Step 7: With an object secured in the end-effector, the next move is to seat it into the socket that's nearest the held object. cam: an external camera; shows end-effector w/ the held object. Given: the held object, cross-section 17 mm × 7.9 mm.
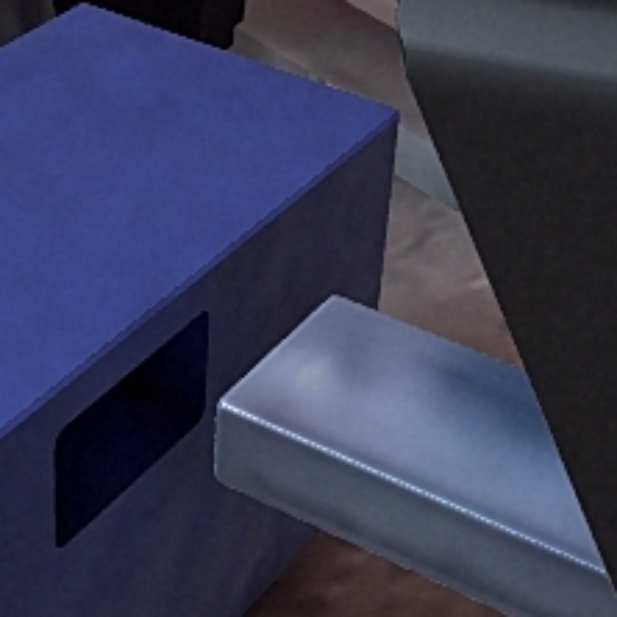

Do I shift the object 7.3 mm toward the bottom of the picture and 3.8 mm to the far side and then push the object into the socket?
Yes. It's already straight, so go ahead.
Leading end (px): [272, 382]
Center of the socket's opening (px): [135, 426]
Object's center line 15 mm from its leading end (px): [446, 457]
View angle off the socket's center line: 63.7 deg
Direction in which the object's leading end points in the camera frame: [-0.86, -0.34, 0.38]
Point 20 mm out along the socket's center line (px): [352, 522]
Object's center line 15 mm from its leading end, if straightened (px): [447, 455]
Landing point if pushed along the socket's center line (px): [152, 332]
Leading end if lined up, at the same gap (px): [251, 477]
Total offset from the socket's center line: 8.2 mm
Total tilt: 0.5 deg
